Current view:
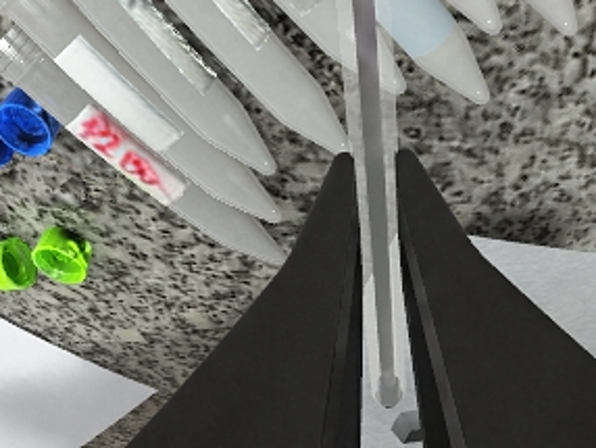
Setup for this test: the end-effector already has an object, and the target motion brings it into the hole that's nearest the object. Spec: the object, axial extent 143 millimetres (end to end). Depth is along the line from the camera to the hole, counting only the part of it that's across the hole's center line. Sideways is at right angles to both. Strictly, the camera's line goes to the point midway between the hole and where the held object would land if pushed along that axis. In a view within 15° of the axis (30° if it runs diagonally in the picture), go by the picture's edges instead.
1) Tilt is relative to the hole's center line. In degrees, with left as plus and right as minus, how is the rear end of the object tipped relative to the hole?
-12°
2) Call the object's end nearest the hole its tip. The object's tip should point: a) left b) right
b
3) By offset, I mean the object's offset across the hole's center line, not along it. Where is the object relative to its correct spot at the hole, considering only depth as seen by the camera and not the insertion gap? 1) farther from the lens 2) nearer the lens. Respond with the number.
1
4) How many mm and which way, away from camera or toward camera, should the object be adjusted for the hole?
4.0 mm toward the camera.
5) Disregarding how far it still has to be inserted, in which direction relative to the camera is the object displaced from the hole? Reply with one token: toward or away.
away
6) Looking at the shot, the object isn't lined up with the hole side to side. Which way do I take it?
Right
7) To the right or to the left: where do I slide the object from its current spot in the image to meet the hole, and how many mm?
To the right, 1.7 mm
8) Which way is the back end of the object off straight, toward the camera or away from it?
Away from the camera, by 2°.
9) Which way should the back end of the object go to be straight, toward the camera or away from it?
Toward the camera, by 2°.
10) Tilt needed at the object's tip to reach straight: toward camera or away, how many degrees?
Away, 2°
